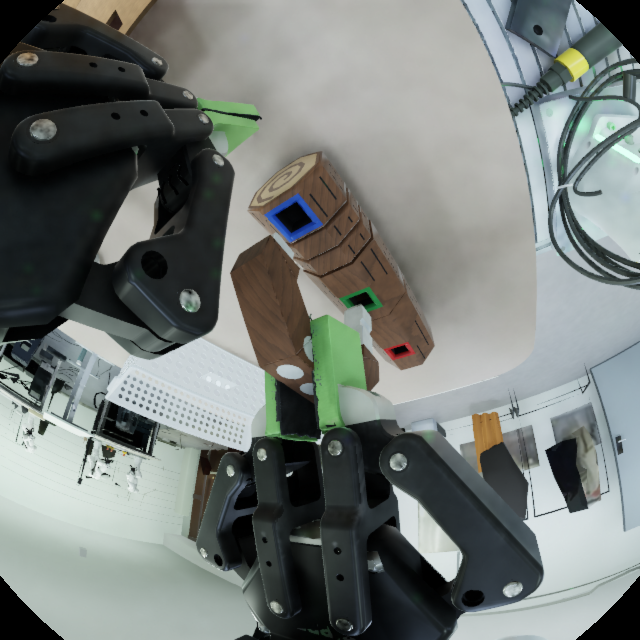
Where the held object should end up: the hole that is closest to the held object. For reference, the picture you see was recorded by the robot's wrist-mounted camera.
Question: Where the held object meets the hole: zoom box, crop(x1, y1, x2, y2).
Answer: crop(310, 250, 410, 350)
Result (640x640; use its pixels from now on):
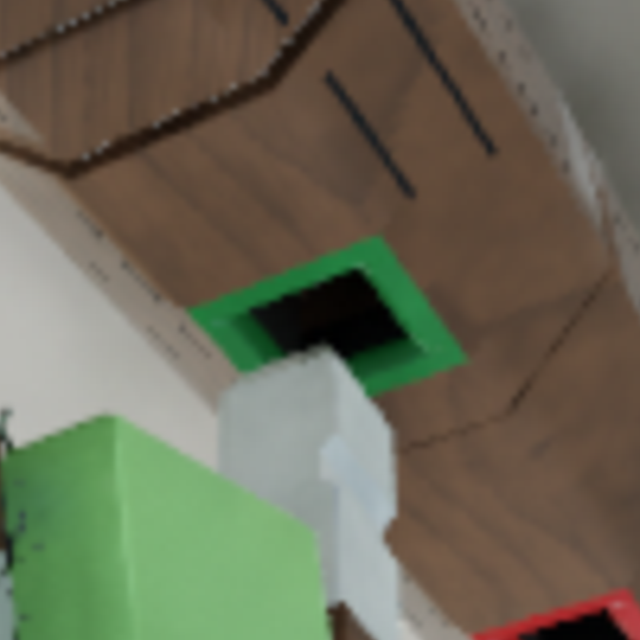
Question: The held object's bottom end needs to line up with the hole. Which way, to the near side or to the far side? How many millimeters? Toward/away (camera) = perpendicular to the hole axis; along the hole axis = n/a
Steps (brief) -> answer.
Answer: Leading end at (305, 386), hole at (330, 336)
Gap along the axis ≈ 10.5 mm
Pushed straight in, it lands at (301, 303)
Its miss has a component of 34.2 px to the near side
Scale that way ≈ 6.77 px/mm
Offset = 34.2 / 6.77 = 5.1 mm
Answer: far side, 5.1 mm
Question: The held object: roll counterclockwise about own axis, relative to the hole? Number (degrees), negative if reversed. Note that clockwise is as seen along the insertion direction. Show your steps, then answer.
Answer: Across its leading end, its midline runs from (258, 404) to (353, 368)
Matched to the hole, that would run from (258, 404) to (353, 368)
So it's rolled about 0°
Answer: 0
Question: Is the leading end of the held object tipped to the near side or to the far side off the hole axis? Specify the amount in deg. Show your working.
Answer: Leading end at (305, 386)
10 mm back along its center line: (306, 466)
If it were straight, that would be at (310, 472)
The difference has a component of 5.7 px to the near side
At about 6.7 px/mm, that's 5.7 / 6.7 = 0.9 mm
Its back end leans asin(0.9 / 10) = 5° that way, so its leading end points to the far side
Answer: far side, 5°
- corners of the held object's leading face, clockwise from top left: (232, 371), (328, 334), (377, 401), (284, 436)
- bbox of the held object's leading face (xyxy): [232, 334, 377, 436]
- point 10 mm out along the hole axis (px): (335, 414)
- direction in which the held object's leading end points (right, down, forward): [0.09, -0.74, 0.67]
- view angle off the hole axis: 49°
